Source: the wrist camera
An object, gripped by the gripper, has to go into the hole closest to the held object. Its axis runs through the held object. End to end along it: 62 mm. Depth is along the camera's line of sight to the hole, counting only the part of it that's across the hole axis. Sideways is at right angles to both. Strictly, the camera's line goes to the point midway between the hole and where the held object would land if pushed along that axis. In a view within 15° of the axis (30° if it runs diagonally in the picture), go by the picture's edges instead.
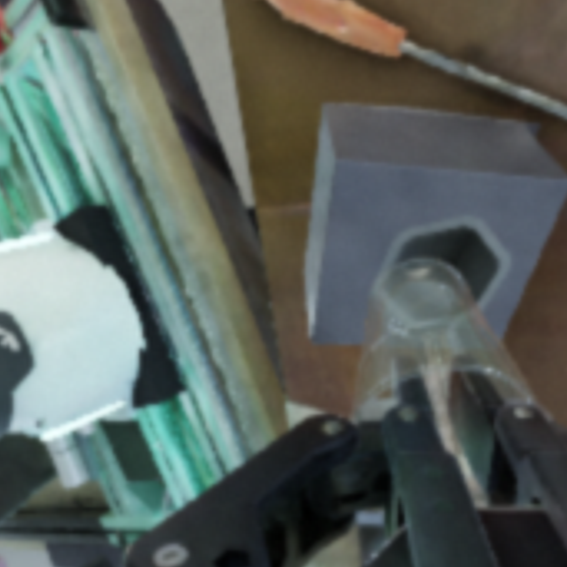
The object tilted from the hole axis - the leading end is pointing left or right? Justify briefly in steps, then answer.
Leading end at (417, 296)
50 mm back along its center line: (436, 399)
If it were straight, that would be at (451, 397)
The difference has a component of 14.3 px left
At about 3.36 px/mm, that's 14.3 / 3.36 = 4.3 mm
Its rear end leans asin(4.3 / 50) = 5° that way, so its leading end points right
So: right

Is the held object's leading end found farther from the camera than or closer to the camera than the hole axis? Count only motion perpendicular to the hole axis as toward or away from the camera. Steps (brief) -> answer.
Leading end at (417, 296), hole at (441, 277)
Gap along the axis ≈ 16.0 mm
Pushed straight in, it lands at (409, 271)
Its miss has a component of 16.8 px closer to the camera
Scale that way ≈ 2.01 px/mm
Offset = 16.8 / 2.01 = 8.4 mm
So: closer

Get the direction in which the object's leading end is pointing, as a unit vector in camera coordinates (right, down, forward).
[-0.01, -0.70, 0.71]

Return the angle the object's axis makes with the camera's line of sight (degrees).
39°
